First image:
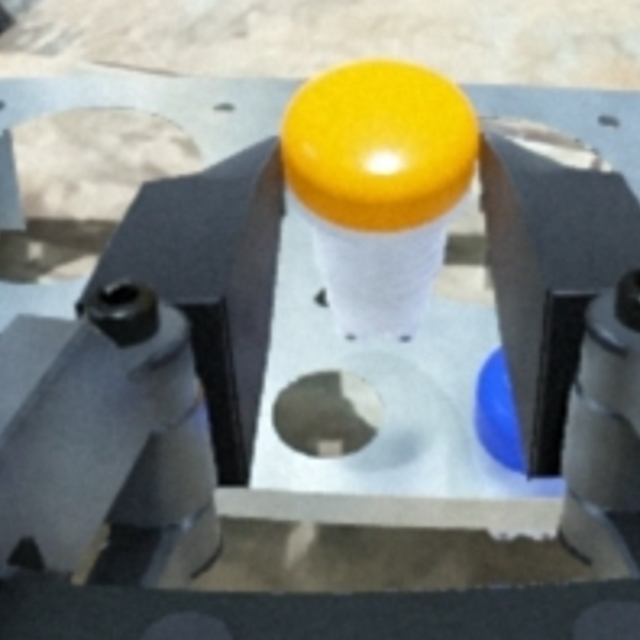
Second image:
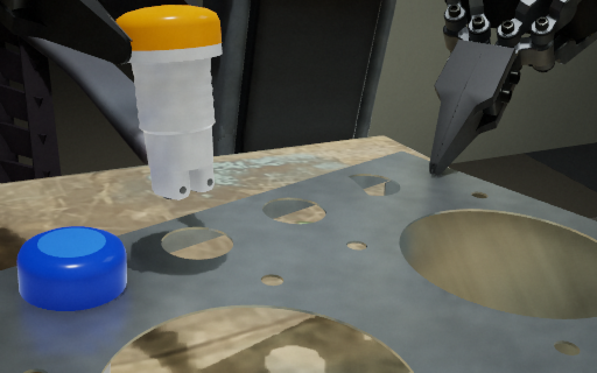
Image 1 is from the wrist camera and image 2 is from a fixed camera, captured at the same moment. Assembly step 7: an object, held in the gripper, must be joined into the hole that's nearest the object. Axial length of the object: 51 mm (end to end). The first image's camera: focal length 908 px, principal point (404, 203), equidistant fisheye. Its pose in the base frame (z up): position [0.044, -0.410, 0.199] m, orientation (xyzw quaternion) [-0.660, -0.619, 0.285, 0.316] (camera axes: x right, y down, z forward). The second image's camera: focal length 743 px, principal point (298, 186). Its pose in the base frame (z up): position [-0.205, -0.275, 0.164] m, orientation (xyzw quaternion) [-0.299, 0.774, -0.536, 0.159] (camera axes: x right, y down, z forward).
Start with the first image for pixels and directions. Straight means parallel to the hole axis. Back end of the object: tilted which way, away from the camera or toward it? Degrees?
Toward the camera, 9°
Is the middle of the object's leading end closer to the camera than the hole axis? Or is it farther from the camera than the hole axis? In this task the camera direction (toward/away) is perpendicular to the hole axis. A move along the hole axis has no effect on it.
Farther
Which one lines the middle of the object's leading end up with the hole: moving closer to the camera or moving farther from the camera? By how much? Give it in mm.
Closer, 4.7 mm
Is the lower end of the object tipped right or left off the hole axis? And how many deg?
0°
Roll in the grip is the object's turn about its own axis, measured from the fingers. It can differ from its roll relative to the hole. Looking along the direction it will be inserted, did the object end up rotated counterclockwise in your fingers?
No
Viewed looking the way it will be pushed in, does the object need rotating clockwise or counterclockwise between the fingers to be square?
counterclockwise
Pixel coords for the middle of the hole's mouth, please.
(327, 412)
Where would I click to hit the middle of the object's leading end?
(379, 319)
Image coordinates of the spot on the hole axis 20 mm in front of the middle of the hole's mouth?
(321, 342)
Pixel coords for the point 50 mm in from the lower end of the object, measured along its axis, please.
(379, 110)
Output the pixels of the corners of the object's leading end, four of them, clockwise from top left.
(341, 291), (418, 293), (418, 347), (337, 345)
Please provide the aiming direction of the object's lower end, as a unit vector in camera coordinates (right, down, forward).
[-0.02, 0.66, 0.76]
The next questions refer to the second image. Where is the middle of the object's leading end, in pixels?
(184, 193)
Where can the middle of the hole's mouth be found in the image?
(197, 242)
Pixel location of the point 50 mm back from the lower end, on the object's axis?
(166, 8)
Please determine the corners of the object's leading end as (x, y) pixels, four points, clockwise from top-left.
(151, 196), (191, 184), (216, 191), (176, 203)
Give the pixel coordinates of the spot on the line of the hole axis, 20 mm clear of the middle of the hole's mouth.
(199, 180)
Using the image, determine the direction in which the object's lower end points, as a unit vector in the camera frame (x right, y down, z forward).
[0.05, 0.96, 0.28]
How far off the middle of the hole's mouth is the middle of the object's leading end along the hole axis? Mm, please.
20.2 mm
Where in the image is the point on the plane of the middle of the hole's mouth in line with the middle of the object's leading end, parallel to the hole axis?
(183, 258)
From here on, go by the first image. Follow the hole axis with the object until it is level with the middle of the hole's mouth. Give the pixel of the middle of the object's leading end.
(379, 391)
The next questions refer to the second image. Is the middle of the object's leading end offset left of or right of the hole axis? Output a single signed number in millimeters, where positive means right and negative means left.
-4.1
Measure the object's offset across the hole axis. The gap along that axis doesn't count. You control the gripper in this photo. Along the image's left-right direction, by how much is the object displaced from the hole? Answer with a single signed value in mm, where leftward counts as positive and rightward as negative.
+4.1 mm
